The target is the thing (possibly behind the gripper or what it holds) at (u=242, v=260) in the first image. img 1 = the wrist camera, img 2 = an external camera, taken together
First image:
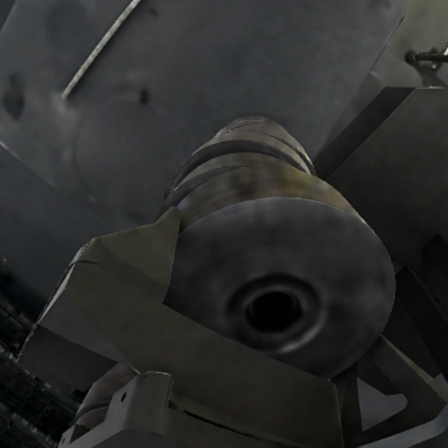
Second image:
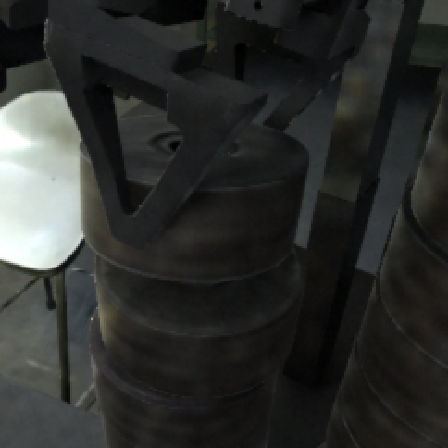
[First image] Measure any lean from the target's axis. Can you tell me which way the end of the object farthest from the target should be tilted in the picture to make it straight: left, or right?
Left
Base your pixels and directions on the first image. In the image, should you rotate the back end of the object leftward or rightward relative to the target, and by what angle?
Leftward, 8°
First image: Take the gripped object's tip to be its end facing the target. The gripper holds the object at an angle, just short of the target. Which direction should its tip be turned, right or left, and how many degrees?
Right, 8 degrees
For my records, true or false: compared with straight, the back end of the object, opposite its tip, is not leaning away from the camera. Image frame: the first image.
False
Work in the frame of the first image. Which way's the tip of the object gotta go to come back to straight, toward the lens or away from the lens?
Away
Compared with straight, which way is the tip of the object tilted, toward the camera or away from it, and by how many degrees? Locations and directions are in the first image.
Toward the camera, 3°
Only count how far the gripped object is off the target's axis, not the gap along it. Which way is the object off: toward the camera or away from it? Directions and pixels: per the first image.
Toward the camera, 5 mm.
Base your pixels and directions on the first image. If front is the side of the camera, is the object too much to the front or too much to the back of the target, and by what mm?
Too much to the front, 5 mm.
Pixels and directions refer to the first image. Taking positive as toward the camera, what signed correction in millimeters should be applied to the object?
-5 mm
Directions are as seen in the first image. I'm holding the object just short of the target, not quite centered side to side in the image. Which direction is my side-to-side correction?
Leftward.
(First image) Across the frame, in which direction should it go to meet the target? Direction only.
left
